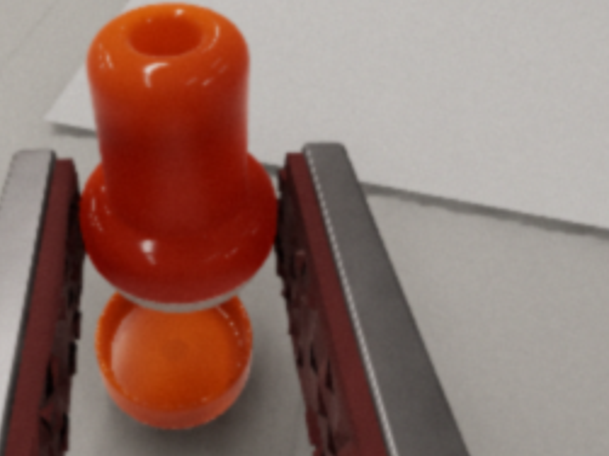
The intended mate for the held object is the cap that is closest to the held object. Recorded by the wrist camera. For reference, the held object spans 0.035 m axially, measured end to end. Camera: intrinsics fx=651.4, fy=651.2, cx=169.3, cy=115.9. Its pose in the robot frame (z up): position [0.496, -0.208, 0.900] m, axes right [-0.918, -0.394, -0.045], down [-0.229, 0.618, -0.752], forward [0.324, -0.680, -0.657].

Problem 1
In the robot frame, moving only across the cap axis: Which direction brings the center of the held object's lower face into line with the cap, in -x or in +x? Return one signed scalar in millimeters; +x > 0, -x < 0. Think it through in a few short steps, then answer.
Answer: Move right ≈ -2.0 mm, along [-0.90, -0.44, 0.00]
Move away from the camera ≈ -0.2 mm, along [0.44, -0.90, 0.00]
x: -2.0 × -0.9 + -0.2 × 0.44 = 1.7 mm
Answer: 1.7
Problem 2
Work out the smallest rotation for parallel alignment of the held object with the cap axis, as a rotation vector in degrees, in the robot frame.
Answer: [-1, -1, 0]
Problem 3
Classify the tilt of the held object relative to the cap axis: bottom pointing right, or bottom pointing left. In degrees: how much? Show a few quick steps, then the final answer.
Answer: Bottom at (180,249)
30 mm back along its center line: (168,74)
If it were straight, that would be at (171,79)
The difference has a component of 2.5 px left
At about 9.09 px/mm, that's 2.5 / 9.09 = 0.3 mm
Its top leans asin(0.3 / 30) = 1° that way, so its bottom points right
Answer: 1° right
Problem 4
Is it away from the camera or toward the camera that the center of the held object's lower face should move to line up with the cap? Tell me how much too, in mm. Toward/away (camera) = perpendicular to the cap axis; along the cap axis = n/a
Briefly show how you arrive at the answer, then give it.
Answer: Bottom at (180,249), cap at (173,332)
Gap along the axis ≈ 21.0 mm
Pushed straight on, it lands at (185,329)
Its miss has a component of 1.3 px away from the camera
Scale that way ≈ 5.64 px/mm
Offset = 1.3 / 5.64 = 0.2 mm
Answer: 0.2 mm toward
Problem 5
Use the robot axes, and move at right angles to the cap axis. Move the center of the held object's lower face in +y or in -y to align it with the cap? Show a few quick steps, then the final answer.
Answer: Move right ≈ -2.0 mm, along [-0.90, -0.44, 0.00]
Move away from the camera ≈ -0.2 mm, along [0.44, -0.90, 0.00]
y: -2.0 × -0.44 + -0.2 × -0.9 = 1.1 mm
Answer: +y
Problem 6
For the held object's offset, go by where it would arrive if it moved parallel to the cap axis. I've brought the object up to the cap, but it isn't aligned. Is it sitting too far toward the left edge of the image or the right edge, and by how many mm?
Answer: The right edge, 2.0 mm
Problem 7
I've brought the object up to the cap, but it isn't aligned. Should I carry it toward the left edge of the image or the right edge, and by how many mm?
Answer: The left edge, 2.0 mm
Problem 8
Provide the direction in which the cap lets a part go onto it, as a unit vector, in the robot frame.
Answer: [0.00, 0.00, -1.00]
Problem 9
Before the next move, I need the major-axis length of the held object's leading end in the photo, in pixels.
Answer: 157
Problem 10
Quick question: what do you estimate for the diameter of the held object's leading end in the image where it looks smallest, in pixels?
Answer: 124
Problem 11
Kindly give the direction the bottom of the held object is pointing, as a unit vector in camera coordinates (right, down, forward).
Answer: [0.06, 0.77, 0.63]
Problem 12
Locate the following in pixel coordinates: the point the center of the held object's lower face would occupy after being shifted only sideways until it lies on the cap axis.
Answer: (166,251)
